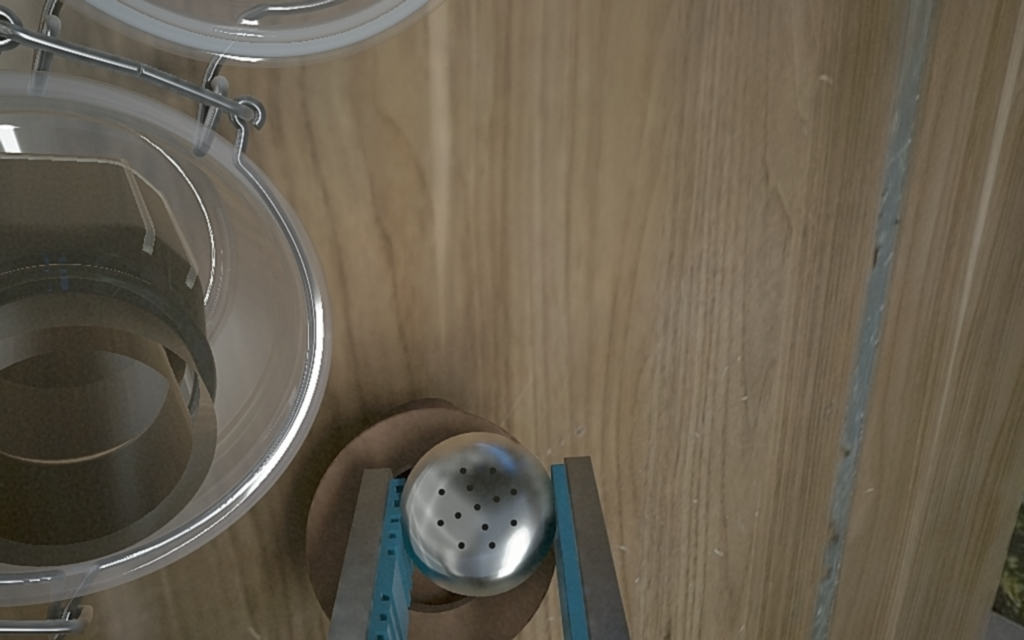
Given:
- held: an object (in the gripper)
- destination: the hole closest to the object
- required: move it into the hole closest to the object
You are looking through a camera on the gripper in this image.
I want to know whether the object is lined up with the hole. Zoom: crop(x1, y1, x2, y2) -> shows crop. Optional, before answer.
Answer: crop(220, 230, 630, 640)
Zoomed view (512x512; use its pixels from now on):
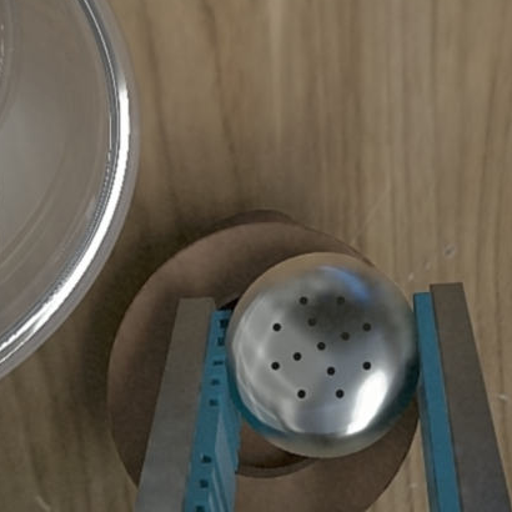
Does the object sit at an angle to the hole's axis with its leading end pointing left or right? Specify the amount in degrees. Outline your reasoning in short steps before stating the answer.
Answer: Leading end at (326, 360)
20 mm back along its center line: (321, 346)
If it were straight, that would be at (326, 363)
The difference has a component of 4.7 px left
At about 6.12 px/mm, that's 4.7 / 6.12 = 0.8 mm
Its back end leans asin(0.8 / 20) = 2° that way, so its leading end points right
So: right, 2°
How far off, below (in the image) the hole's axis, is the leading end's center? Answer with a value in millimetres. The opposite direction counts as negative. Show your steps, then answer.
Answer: Leading end at (326, 360), hole at (266, 379)
Gap along the axis ≈ 7.9 mm
Pushed straight in, it lands at (326, 359)
Its miss has a component of 20.4 px up in the image
Scale that way ≈ 5.4 px/mm
Offset = 20.4 / 5.4 = 3.8 mm
So: -3.8
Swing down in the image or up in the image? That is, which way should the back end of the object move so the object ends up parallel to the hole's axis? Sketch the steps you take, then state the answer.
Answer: Leading end at (326, 360)
20 mm back along its center line: (321, 346)
If it were straight, that would be at (326, 363)
The difference has a component of 16.6 px up in the image
At about 6.35 px/mm, that's 16.6 / 6.35 = 2.6 mm
Its back end leans asin(2.6 / 20) = 7° that way, so its leading end points down in the image
So: down
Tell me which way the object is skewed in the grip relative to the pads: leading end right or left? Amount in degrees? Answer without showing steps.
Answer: left, 1°
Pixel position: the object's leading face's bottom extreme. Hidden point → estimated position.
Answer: (324, 457)
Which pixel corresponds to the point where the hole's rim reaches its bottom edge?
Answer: (263, 478)
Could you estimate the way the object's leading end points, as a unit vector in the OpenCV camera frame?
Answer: [0.00, 0.38, 0.93]
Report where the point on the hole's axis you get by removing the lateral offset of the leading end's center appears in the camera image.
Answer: (263, 381)
